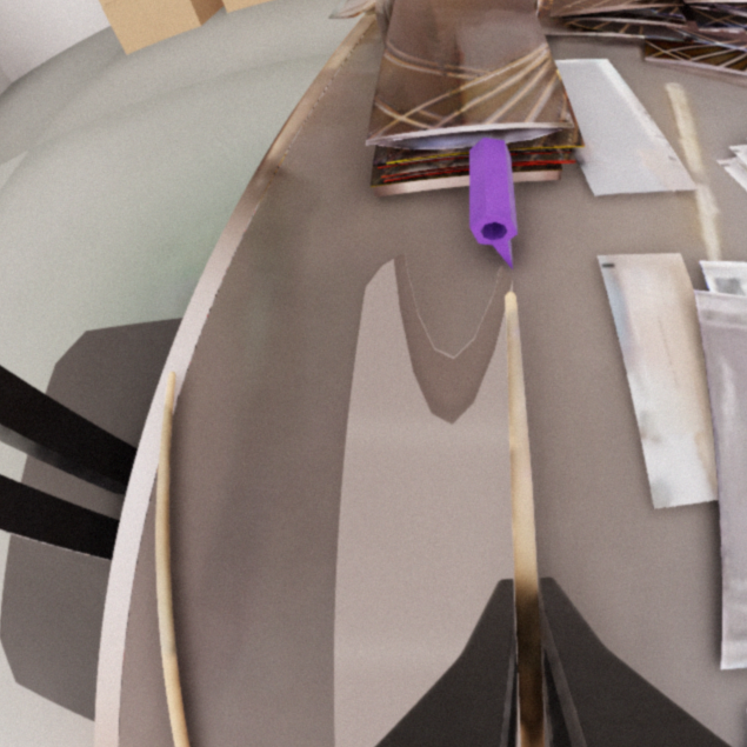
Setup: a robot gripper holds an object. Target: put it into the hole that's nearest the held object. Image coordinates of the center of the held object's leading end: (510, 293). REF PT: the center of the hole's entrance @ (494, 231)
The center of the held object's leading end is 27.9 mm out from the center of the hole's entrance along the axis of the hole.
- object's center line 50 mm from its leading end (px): (519, 449)
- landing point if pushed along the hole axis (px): (505, 227)
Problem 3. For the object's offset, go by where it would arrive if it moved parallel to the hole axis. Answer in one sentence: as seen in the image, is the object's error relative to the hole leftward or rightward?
Its error is rightward.
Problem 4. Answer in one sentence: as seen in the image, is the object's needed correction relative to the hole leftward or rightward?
Its needed correction is leftward.
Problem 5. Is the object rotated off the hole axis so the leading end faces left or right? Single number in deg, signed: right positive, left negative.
0.2
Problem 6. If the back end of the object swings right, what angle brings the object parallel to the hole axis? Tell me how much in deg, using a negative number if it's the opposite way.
0.2
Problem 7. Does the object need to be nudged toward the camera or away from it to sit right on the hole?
Away from it
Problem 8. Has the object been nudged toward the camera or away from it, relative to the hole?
Toward it
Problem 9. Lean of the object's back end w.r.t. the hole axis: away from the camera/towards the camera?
towards
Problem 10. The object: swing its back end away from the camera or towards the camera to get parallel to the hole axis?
away
